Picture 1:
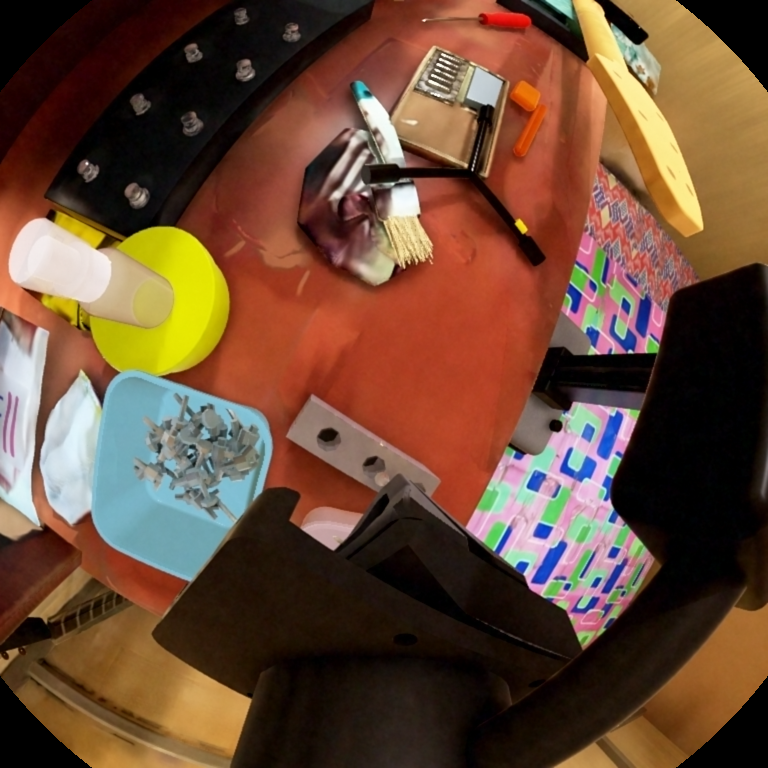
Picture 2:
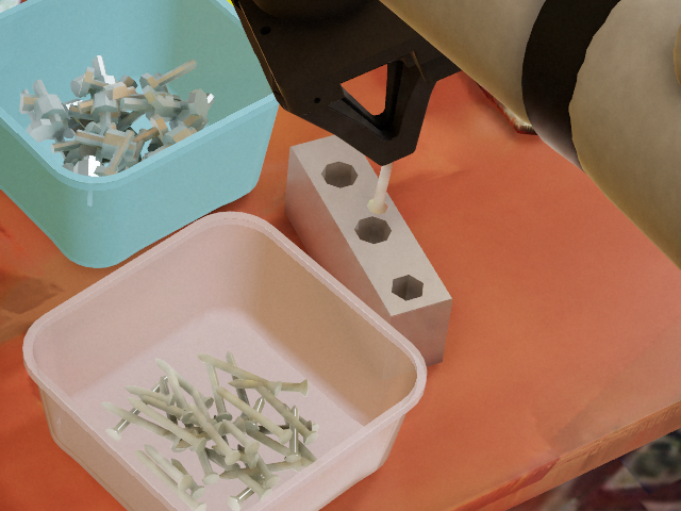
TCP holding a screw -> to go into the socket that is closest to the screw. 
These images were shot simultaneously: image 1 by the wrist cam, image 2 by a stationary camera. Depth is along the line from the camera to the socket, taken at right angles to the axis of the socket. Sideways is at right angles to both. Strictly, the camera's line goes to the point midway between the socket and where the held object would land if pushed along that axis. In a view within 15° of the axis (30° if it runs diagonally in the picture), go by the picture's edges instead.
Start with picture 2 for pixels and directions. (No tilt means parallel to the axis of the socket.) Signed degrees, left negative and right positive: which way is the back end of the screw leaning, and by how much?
+5°
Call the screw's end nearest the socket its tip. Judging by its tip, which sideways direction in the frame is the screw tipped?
Left
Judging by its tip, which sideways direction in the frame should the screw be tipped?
Right
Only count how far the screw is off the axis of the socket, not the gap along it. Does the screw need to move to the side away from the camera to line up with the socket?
Yes
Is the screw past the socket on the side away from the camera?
No
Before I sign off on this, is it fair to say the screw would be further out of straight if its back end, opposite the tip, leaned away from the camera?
Yes
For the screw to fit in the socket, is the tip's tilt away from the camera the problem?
No
